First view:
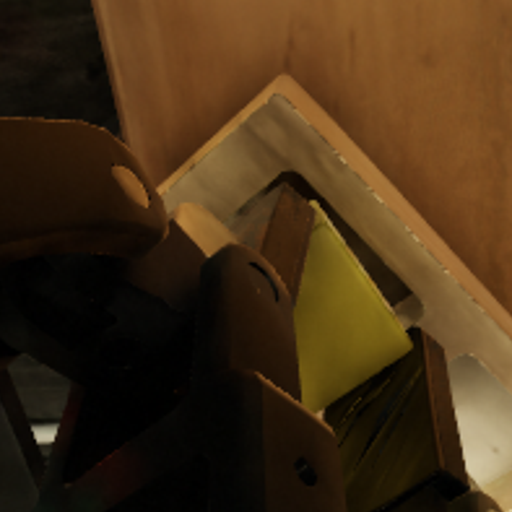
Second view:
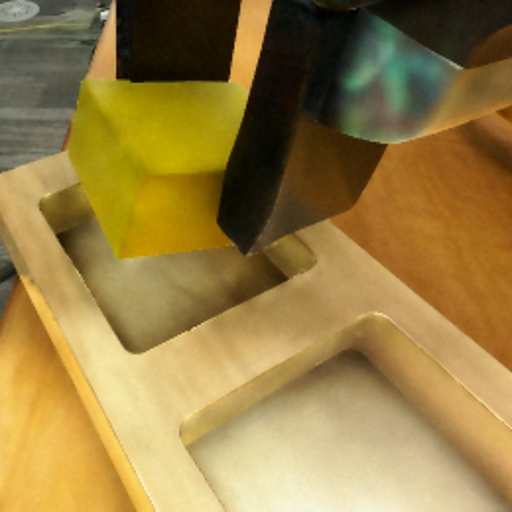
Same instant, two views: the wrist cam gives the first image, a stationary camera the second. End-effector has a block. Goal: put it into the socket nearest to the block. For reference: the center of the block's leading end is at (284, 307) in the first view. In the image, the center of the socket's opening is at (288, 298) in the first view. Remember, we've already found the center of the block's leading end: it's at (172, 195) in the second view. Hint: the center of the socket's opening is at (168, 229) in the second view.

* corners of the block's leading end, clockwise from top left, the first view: (167, 299), (313, 197), (397, 315), (258, 408)
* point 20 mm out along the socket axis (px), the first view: (274, 355)
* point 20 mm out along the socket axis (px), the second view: (172, 144)
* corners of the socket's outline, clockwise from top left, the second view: (34, 202), (194, 141), (324, 260), (130, 361)
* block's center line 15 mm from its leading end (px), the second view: (196, 123)
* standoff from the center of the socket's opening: 6.9 mm
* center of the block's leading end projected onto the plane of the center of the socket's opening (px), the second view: (171, 222)
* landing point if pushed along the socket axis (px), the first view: (289, 289)

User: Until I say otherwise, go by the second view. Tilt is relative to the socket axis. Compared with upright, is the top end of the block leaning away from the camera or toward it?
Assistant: away

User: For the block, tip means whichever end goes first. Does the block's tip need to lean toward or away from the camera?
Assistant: It needs to lean away from the camera.

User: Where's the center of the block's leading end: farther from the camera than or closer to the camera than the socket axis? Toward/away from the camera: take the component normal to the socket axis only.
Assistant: farther

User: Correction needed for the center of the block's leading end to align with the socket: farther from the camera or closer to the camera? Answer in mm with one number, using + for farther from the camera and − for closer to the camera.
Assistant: -1.9

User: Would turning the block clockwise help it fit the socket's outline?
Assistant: No.

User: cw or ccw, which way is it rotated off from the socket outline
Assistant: cw

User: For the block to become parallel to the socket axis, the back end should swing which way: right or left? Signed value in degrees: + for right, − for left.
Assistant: -12.6

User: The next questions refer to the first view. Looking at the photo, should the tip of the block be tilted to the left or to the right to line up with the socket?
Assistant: To the right.
